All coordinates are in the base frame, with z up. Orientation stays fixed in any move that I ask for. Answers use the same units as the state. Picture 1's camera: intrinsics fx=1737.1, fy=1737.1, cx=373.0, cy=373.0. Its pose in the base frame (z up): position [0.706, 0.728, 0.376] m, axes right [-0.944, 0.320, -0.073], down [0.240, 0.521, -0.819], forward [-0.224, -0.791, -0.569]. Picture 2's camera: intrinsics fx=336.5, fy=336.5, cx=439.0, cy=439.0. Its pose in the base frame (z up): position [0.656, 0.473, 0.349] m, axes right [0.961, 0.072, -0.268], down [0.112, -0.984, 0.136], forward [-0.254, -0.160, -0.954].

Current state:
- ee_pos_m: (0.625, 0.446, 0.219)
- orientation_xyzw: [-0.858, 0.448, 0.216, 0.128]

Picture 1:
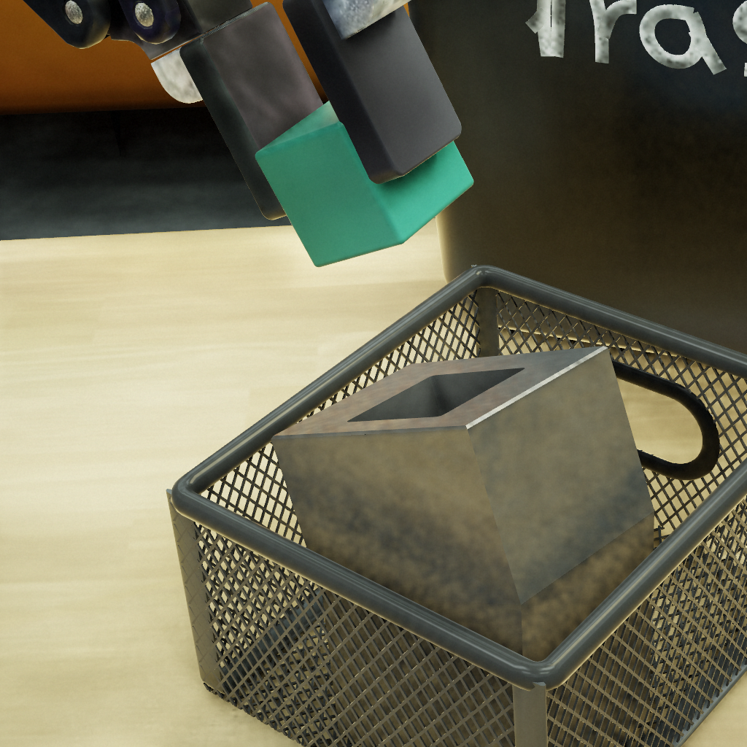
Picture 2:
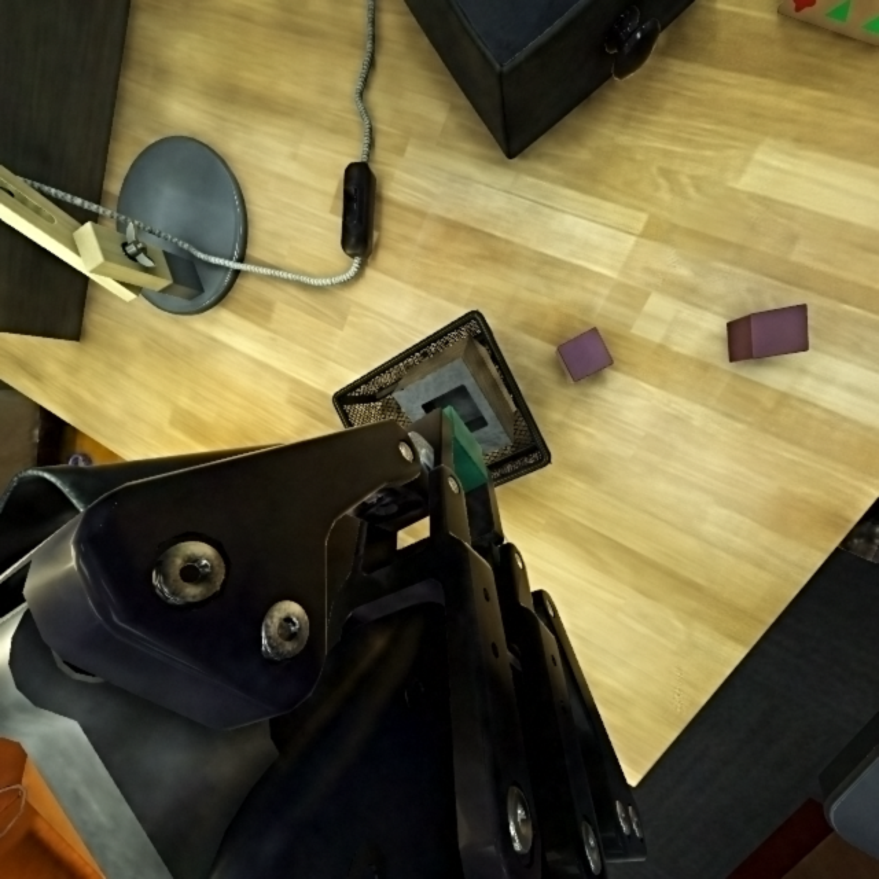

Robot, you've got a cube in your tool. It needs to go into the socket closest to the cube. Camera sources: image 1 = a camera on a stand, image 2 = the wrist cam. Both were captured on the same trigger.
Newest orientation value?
[-0.858, 0.448, 0.216, 0.128]
